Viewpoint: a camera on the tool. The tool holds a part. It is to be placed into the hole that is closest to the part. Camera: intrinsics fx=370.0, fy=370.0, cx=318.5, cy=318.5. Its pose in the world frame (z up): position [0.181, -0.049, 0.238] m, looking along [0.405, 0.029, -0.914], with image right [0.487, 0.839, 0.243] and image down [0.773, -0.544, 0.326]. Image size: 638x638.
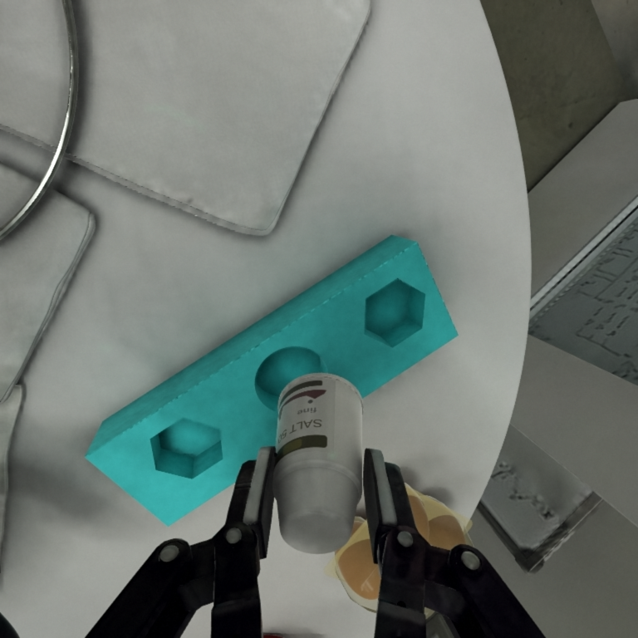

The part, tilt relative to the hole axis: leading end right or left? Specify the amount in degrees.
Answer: 17° right
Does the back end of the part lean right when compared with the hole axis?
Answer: no
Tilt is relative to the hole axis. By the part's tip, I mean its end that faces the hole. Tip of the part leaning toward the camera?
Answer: Yes
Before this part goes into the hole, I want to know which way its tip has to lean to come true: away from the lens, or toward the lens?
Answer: Away from the lens
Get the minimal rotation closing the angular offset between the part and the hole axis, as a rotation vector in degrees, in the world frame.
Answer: [-18, -1, 0]
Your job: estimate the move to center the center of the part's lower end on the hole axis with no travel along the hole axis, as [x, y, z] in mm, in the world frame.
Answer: [-1.7, -9.2, 0.0]
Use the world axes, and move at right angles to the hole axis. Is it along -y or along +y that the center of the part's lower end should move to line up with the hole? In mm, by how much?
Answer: 9.2 mm -y
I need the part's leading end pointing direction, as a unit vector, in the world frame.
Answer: [-0.02, 0.30, -0.95]
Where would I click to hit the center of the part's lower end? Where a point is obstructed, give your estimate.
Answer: [320, 406]
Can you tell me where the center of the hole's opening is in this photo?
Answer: [292, 381]
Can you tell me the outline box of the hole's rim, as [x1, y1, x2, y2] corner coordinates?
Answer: [254, 346, 328, 413]
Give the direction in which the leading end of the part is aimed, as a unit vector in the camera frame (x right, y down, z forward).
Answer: [0.01, -0.49, 0.87]
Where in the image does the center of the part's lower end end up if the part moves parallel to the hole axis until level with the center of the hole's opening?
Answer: [306, 374]
